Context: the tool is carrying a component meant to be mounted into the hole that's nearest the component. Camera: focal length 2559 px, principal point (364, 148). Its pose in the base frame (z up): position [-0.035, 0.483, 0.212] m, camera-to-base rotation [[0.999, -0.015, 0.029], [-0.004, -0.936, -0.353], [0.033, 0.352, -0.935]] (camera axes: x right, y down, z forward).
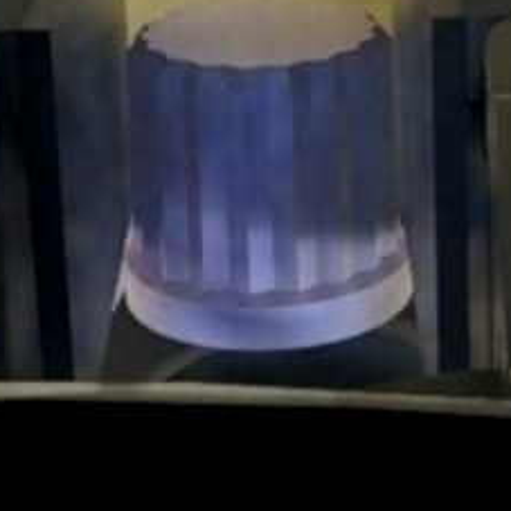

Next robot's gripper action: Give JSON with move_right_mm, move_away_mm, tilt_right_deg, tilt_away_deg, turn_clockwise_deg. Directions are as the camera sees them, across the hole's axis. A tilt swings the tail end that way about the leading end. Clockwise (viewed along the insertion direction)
{"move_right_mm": -0.5, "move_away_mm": -0.4, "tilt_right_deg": -9, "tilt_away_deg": 1, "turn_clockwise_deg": 0}
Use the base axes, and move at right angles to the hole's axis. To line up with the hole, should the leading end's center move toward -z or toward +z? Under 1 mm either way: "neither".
neither
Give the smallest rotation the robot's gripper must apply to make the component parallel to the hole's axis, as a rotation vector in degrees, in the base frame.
[0, 0, 9]
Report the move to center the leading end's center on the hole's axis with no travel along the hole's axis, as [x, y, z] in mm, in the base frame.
[-0.5, -0.1, 0.5]
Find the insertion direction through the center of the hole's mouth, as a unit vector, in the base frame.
[0.18, -0.98, 0.00]
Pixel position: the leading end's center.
(269, 288)
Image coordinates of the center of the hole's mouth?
(283, 393)
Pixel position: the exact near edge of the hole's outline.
(297, 460)
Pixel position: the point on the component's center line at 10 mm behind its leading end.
(263, 132)
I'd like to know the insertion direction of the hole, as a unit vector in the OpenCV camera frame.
[0.18, 0.92, 0.35]
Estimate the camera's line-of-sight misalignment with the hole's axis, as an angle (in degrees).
64.4
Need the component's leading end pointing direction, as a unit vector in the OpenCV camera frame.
[0.02, 0.93, 0.35]
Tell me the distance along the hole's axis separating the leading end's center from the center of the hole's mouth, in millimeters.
7
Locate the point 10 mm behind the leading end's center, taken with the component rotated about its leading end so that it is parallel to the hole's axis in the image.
(236, 134)
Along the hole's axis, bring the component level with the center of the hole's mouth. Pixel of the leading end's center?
(291, 388)
